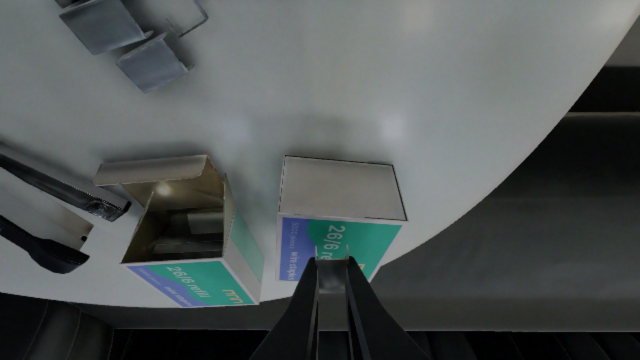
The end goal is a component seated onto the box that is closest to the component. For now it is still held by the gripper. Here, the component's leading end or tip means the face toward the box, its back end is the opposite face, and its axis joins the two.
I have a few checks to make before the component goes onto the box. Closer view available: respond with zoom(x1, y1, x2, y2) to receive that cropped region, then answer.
zoom(170, 50, 480, 360)
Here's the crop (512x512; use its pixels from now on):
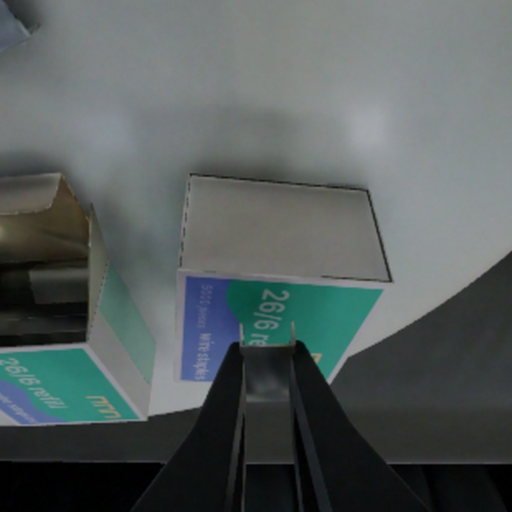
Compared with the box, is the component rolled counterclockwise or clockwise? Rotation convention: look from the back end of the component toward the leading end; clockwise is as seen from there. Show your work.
Across its leading end, its midline runs from (242, 354) to (291, 353)
Matched to the box, that would run from (242, 352) to (290, 355)
So it's rolled about 9° counterclockwise
Answer: Counterclockwise
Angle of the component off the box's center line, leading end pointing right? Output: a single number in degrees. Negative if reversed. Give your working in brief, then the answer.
Leading end at (266, 353)
10 mm back along its center line: (268, 393)
If it were straight, that would be at (268, 393)
The difference has a component of 0.3 px right
At about 4.22 px/mm, that's 0.3 / 4.22 = 0.1 mm
Its back end leans asin(0.1 / 10) = 1° that way, so its leading end points left
Answer: -1
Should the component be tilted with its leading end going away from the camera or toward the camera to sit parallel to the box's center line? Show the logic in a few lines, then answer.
If it were straight, the component would be seen about 65° from end-on
It's seen about 63° from end-on
Its back end leans 65 - 63 = 2° toward the camera, so its leading end points away from the camera
Answer: Toward
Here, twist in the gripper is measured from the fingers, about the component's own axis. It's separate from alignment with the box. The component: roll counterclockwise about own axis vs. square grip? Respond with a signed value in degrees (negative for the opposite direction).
0
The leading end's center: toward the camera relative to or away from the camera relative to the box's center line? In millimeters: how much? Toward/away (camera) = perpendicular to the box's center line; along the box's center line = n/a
Toward, 14.4 mm
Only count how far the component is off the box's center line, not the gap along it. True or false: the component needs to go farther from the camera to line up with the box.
True
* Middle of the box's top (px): (267, 341)
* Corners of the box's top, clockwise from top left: (176, 269), (397, 284), (327, 389), (172, 383)
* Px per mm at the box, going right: 3.4
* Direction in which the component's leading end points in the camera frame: [-0.01, -0.72, 0.70]
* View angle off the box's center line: 63°
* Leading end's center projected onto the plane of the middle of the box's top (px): (265, 316)
